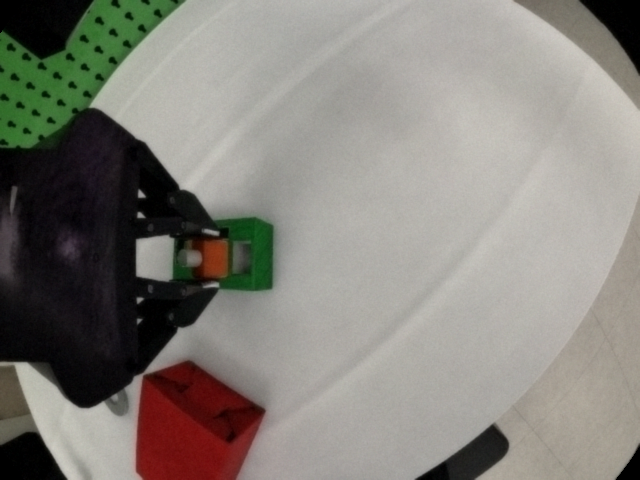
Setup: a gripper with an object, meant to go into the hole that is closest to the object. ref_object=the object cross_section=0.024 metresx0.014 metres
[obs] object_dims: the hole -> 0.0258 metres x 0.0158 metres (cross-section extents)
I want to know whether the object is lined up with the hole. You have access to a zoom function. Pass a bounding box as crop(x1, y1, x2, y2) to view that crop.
crop(160, 200, 280, 320)
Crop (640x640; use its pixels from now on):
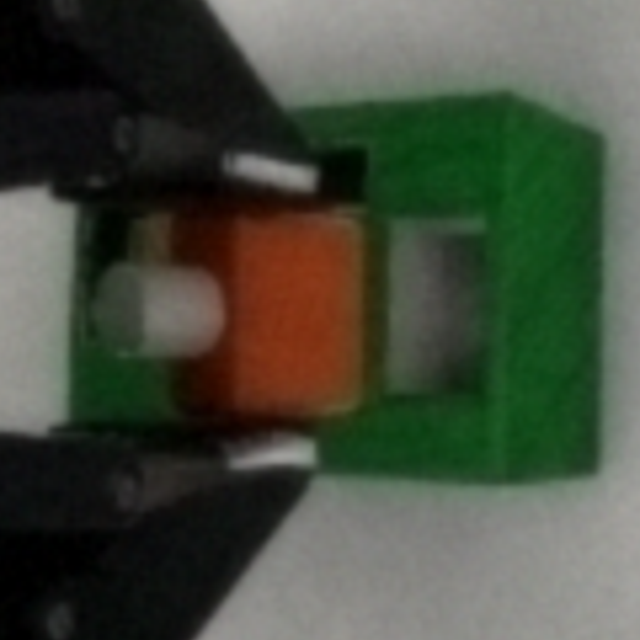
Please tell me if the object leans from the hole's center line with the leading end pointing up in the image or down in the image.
Up
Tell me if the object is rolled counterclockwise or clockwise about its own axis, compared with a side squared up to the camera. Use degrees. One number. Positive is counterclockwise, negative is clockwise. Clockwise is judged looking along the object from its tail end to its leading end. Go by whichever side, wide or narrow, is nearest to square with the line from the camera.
0
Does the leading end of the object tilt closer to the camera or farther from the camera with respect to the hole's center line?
Closer
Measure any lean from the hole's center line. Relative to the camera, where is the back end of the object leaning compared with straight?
Away from the camera
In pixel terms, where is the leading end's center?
(330, 314)
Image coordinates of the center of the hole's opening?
(433, 307)
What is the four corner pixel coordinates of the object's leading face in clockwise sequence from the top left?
(295, 226), (370, 223), (369, 406), (294, 402)
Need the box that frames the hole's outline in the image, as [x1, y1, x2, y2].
[383, 214, 485, 400]
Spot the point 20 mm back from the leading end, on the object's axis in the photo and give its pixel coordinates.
(221, 312)
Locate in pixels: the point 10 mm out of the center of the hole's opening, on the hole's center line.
(396, 301)
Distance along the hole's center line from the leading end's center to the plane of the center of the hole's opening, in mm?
26.2 mm
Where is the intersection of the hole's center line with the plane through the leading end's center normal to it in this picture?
(331, 291)
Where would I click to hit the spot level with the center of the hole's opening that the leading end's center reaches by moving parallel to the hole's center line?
(433, 328)
